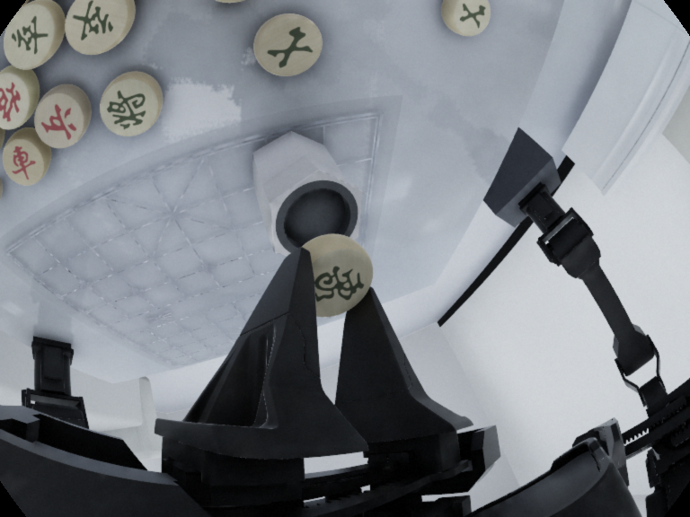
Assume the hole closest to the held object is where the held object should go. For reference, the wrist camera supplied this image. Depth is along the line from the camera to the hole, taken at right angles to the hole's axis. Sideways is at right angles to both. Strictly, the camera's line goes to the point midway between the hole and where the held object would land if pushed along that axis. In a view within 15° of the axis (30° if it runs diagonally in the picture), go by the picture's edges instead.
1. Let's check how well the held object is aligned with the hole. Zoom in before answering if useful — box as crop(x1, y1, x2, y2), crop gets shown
crop(240, 140, 410, 310)
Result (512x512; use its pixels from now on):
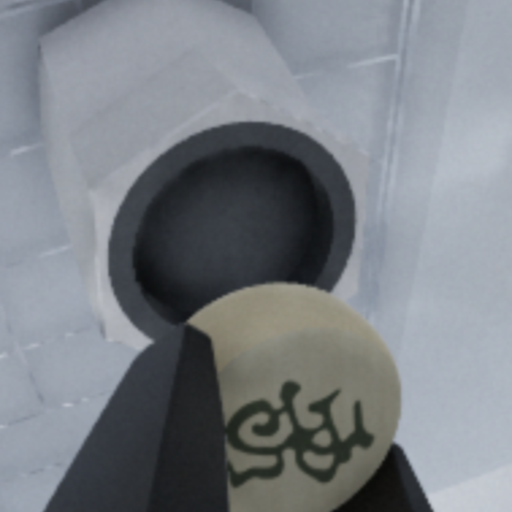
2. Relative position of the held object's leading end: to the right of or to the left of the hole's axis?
left
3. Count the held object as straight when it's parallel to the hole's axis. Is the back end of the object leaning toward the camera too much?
Yes
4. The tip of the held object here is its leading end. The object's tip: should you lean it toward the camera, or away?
toward
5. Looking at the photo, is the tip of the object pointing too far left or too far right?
It's pointing too far left.
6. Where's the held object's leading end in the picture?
(256, 388)
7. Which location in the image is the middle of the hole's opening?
(236, 246)
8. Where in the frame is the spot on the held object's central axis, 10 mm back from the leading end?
(284, 425)
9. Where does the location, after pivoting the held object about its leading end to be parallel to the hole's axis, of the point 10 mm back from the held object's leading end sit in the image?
(281, 430)
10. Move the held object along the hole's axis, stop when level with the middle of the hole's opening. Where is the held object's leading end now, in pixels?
(188, 271)
